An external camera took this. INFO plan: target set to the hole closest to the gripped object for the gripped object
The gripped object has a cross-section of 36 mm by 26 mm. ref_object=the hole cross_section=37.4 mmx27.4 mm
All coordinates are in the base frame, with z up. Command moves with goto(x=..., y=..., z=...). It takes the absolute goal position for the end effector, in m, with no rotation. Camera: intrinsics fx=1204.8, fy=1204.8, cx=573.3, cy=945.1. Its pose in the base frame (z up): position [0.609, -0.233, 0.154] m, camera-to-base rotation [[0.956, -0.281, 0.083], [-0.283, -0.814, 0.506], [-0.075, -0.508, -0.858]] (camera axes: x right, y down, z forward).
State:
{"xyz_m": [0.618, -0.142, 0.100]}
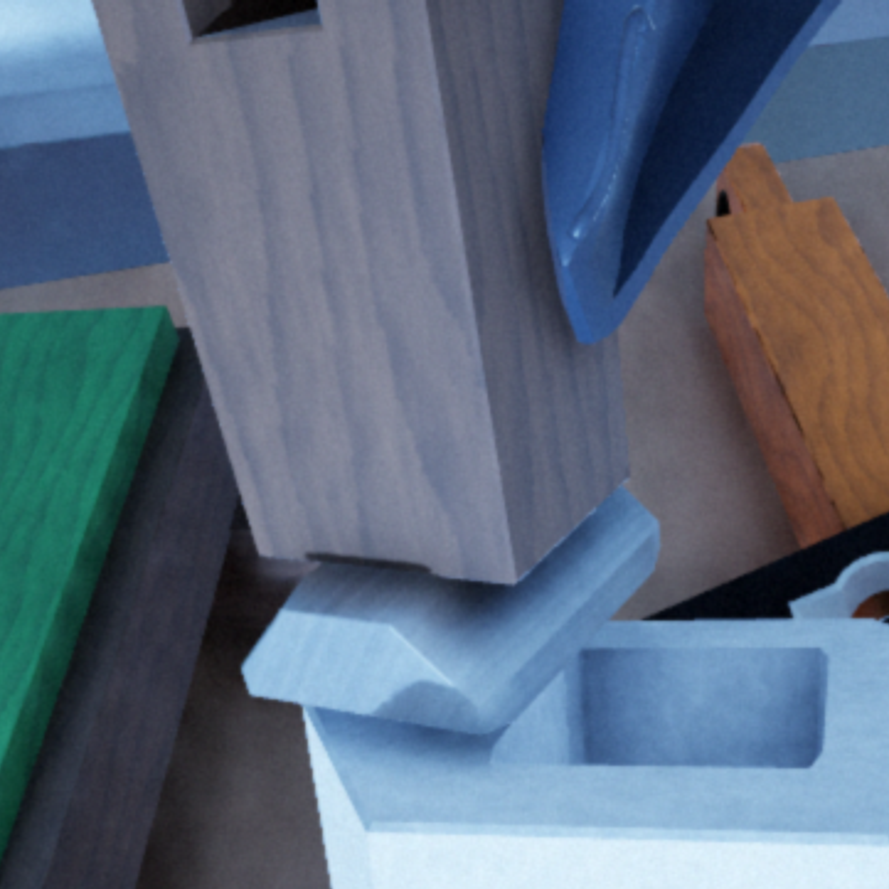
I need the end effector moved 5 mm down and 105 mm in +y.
goto(x=0.618, y=-0.037, z=0.095)
